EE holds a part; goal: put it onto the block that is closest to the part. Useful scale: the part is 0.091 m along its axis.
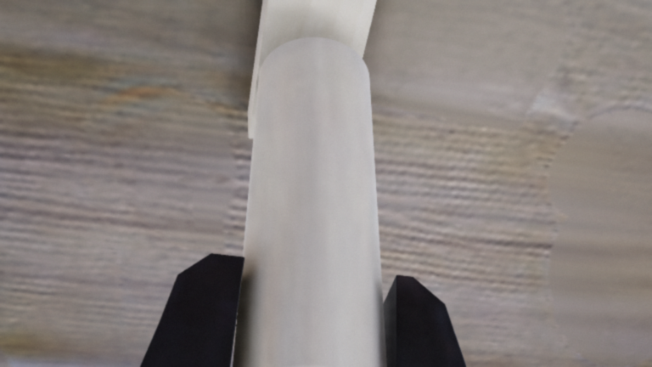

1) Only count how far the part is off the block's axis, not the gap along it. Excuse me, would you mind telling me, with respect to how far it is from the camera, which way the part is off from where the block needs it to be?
Too near the camera

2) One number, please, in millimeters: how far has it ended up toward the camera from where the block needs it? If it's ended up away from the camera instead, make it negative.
+2.6 mm

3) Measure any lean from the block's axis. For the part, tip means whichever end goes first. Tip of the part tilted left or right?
Right

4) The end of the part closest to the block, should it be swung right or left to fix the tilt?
It should be swung left.

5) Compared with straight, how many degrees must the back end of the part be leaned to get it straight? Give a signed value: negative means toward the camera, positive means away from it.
-8°
